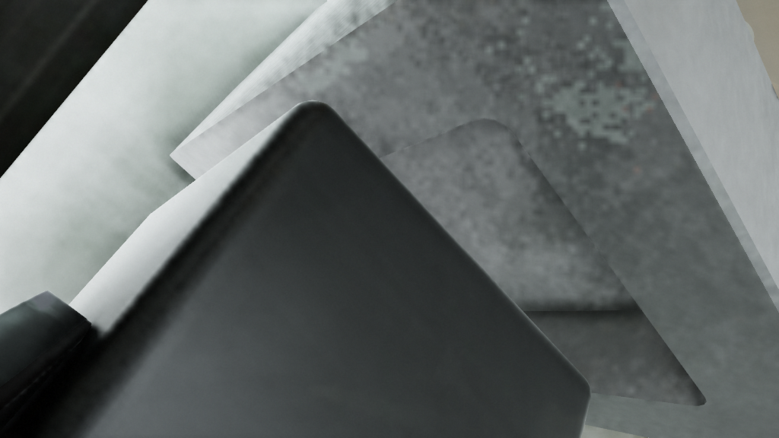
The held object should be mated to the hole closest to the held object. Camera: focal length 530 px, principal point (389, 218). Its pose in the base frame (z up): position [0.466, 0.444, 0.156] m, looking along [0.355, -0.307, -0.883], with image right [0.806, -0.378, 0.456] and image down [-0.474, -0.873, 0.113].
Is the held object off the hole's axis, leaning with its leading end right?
No

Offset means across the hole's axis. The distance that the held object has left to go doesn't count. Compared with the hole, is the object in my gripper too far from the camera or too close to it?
It's too close to the camera.

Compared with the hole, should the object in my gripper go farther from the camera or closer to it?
It should go farther from the camera.

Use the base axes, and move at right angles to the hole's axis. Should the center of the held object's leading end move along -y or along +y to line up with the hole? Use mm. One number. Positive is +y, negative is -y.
-16.4

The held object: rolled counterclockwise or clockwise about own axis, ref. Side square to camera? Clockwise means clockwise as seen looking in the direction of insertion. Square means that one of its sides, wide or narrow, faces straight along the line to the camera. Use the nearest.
Clockwise

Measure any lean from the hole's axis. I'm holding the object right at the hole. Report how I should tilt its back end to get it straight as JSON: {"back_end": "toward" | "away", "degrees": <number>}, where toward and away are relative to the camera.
{"back_end": "away", "degrees": 3}

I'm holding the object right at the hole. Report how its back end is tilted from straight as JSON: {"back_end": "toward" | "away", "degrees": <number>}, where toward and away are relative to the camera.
{"back_end": "toward", "degrees": 3}

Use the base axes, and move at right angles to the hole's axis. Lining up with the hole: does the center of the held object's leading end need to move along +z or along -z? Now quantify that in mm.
+z, 9.2 mm

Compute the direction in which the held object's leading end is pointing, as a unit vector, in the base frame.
[0.87, 0.33, -0.36]

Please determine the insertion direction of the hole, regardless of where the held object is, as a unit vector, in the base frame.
[0.90, 0.32, -0.30]

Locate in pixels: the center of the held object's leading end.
(355, 284)

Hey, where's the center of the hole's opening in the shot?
(463, 293)

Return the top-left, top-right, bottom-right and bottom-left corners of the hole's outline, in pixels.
(258, 195), (499, 114), (718, 416), (447, 373)

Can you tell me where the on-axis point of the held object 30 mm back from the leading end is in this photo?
(279, 423)

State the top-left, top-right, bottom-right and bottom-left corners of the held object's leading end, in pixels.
(149, 197), (324, 86), (604, 390), (369, 372)

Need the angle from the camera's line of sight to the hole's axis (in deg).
64 degrees

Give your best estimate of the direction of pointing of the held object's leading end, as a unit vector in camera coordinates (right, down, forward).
[0.41, -0.75, 0.53]

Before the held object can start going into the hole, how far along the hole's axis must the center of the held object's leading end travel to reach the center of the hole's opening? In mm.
11.5 mm

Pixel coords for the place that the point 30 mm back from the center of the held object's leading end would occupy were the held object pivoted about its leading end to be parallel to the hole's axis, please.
(271, 419)

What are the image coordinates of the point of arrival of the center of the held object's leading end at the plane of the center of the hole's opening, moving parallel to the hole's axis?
(382, 242)
